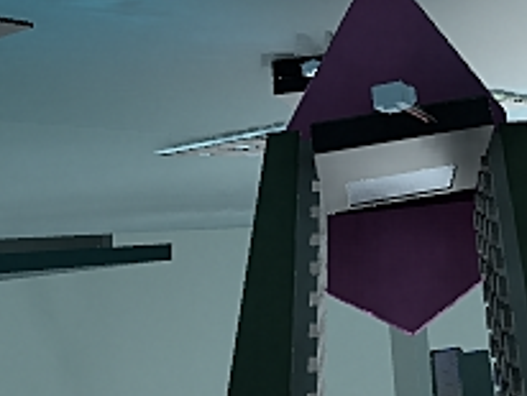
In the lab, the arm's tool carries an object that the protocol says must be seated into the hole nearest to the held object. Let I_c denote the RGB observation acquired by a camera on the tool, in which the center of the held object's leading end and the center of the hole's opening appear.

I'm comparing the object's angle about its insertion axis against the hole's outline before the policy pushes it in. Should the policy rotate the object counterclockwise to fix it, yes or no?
No.

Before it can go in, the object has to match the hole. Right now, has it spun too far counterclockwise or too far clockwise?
counterclockwise

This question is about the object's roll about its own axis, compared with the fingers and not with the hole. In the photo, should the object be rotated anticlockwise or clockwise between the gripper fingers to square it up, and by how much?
It should be rotated 7° clockwise between the fingers.

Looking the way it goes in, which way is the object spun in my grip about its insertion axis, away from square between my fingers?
Counterclockwise

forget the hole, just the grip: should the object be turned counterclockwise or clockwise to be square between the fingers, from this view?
clockwise

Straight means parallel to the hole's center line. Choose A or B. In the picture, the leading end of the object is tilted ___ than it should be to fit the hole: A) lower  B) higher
A

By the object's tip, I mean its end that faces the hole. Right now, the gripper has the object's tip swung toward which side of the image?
Left

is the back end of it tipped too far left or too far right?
right

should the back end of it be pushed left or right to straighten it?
left
